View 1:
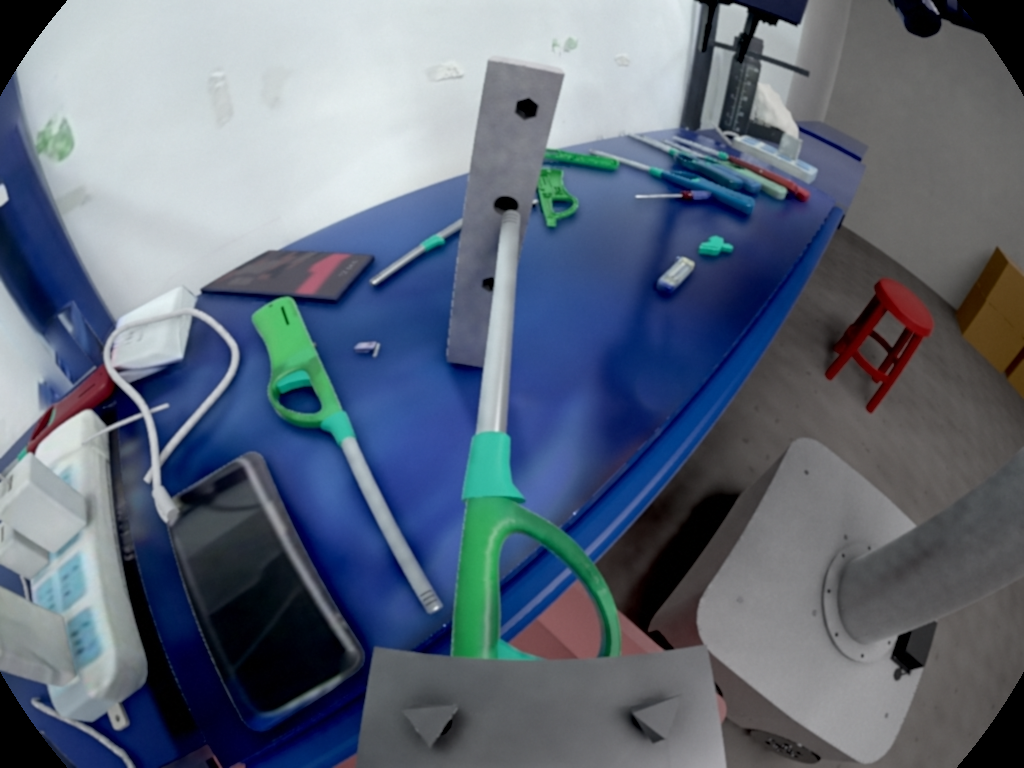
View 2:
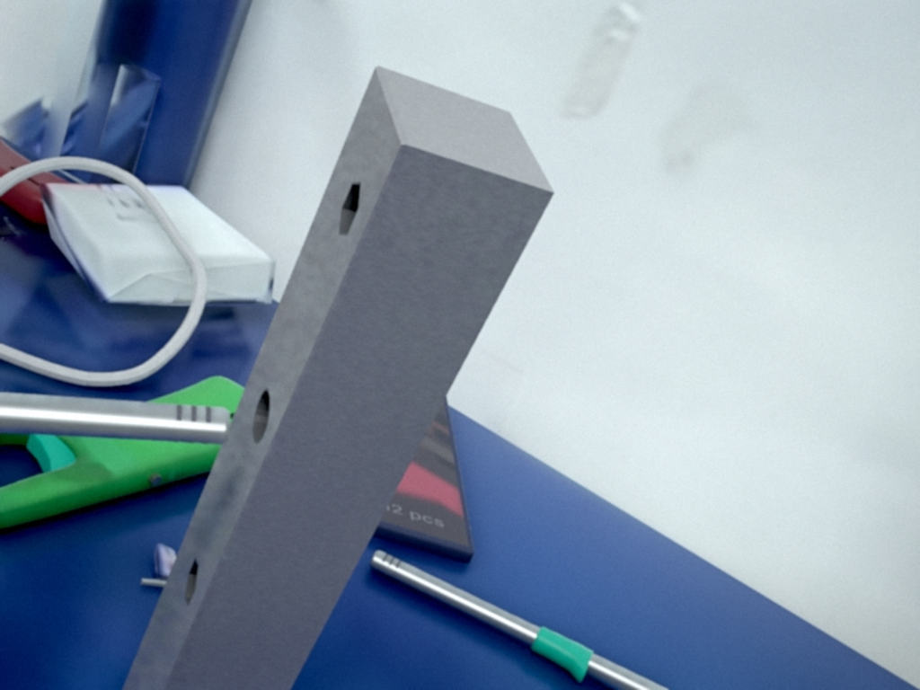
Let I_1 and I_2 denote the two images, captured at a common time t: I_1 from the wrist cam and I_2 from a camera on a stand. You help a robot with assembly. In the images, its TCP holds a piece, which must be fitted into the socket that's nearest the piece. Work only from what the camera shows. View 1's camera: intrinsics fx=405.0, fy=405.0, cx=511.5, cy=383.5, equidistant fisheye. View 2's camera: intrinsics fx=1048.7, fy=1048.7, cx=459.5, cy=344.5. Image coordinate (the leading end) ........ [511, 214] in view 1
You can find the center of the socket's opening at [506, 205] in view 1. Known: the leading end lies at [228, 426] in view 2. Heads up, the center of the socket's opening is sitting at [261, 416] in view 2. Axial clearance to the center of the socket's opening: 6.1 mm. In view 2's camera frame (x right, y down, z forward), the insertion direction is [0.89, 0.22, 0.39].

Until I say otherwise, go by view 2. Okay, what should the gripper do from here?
Swing the piece's rear end 9° toward the top of the picture and 4° nearer to the camera, pivoting on its leading end. Move the piece 3.1 mm toward the top of the picture and 1.6 mm further from the camera. Then slide it straight in.
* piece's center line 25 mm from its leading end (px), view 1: [510, 249]
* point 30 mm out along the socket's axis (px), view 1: [501, 235]
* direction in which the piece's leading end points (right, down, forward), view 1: [0.03, -0.86, 0.51]
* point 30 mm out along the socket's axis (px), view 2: [101, 384]
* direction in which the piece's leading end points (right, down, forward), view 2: [0.94, 0.07, 0.35]
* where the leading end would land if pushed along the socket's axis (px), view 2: [260, 433]
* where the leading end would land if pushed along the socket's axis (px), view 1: [512, 209]

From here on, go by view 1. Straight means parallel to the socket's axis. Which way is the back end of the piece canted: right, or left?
It's canted right.

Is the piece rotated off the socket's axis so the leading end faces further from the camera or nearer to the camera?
nearer

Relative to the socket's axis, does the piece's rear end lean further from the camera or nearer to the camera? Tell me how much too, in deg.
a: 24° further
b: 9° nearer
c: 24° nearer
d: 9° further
d
